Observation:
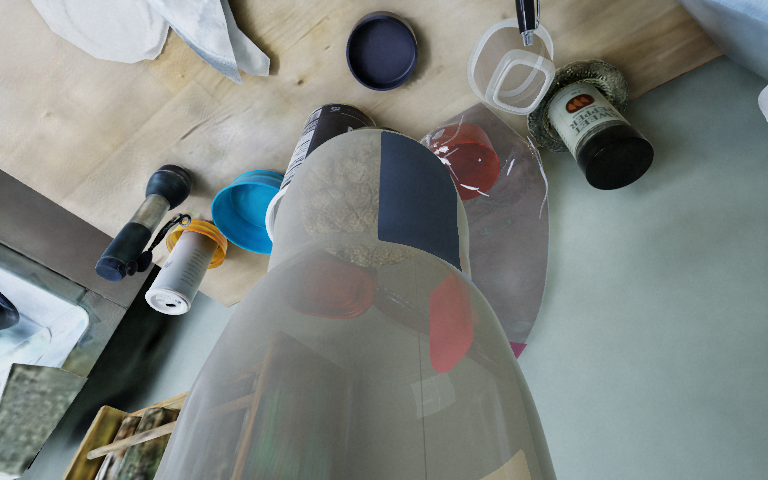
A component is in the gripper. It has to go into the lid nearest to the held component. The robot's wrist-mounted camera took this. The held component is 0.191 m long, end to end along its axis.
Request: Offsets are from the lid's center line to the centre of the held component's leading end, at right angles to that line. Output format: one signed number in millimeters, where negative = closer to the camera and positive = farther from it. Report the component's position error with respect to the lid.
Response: 5
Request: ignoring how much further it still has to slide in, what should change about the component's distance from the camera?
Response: make it closer
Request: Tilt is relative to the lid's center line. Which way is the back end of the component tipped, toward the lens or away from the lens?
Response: Toward the lens
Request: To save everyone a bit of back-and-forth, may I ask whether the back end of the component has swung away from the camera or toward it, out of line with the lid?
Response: Toward
